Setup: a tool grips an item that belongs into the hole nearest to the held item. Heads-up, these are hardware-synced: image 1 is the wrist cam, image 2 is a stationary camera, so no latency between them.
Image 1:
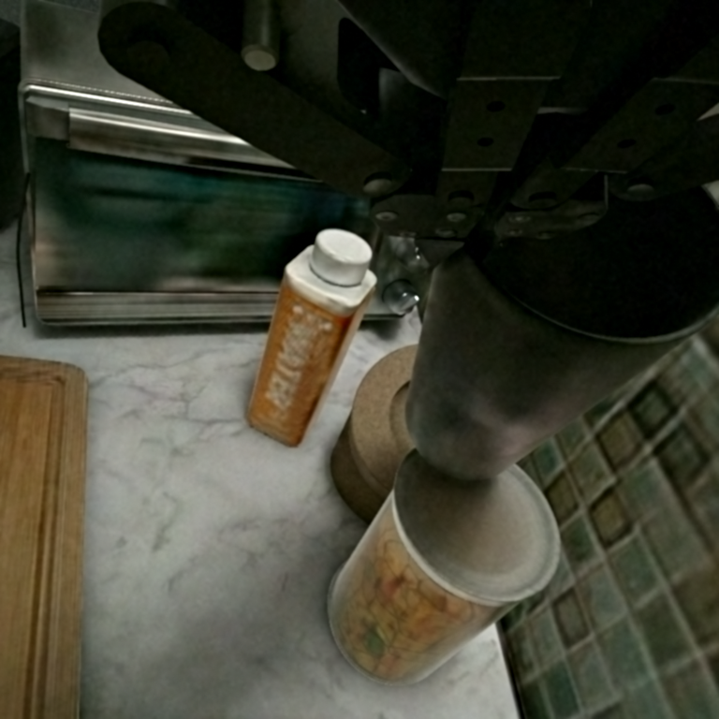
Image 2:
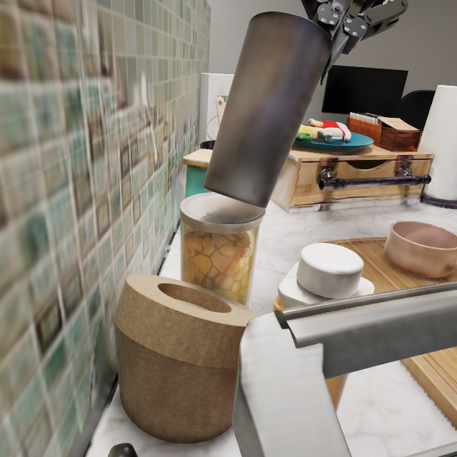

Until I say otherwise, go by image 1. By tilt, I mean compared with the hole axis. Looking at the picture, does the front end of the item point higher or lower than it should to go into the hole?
lower

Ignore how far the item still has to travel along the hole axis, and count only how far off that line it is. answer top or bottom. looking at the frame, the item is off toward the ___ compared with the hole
bottom

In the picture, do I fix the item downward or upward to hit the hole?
Fix it upward in the picture.

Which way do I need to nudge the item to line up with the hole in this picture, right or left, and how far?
Right, 6.7 mm
